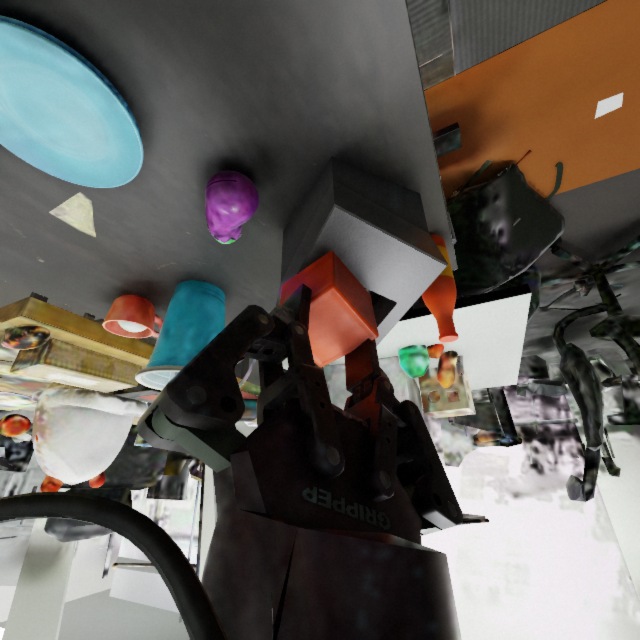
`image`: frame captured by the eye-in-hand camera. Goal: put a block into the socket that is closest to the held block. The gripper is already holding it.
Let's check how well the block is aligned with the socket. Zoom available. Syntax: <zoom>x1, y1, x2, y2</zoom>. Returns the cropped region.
<zoom>180, 160, 460, 440</zoom>
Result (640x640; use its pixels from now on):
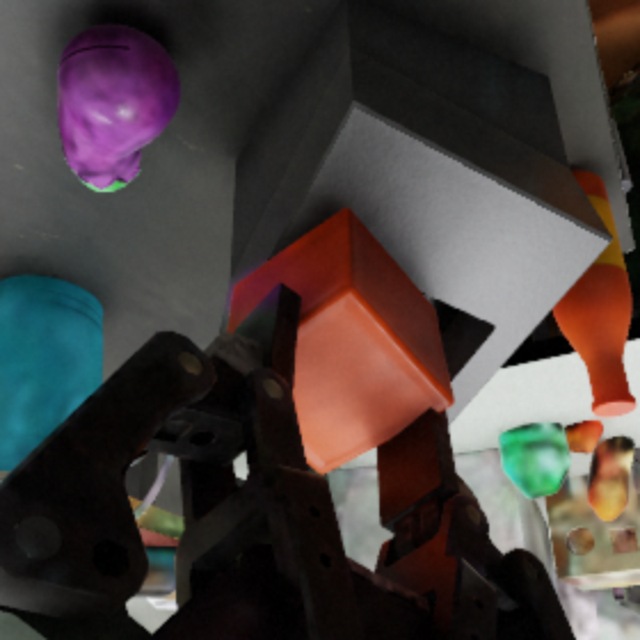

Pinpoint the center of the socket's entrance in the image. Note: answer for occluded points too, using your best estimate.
(397, 350)

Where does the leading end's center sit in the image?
(334, 297)

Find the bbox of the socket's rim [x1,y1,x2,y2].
[302, 267, 497, 419]

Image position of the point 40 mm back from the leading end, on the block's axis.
(333, 379)

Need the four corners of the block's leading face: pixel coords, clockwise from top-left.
(230, 285), (347, 202), (437, 309), (324, 377)

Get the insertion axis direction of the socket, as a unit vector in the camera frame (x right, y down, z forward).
[0.01, -0.63, 0.77]

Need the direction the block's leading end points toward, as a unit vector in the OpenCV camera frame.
[0.02, -0.63, 0.78]

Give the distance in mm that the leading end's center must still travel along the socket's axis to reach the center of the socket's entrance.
0.7 mm

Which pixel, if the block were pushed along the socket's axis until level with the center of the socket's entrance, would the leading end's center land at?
(334, 296)

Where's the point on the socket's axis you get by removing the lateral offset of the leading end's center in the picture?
(397, 351)

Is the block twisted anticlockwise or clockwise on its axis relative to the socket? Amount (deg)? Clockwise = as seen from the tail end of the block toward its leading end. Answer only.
Clockwise, 24°

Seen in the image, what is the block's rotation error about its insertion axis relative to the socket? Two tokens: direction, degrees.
clockwise 24

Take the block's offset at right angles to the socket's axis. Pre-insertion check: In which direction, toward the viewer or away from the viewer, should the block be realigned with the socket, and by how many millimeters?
Away from the viewer, 23.2 mm

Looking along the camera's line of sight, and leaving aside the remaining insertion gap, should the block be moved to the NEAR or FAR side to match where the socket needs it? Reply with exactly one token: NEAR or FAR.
FAR

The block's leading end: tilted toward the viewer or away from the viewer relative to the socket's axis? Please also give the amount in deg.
0°

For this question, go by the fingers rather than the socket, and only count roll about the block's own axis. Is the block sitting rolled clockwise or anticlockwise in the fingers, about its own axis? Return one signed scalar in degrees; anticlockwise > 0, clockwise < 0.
-12
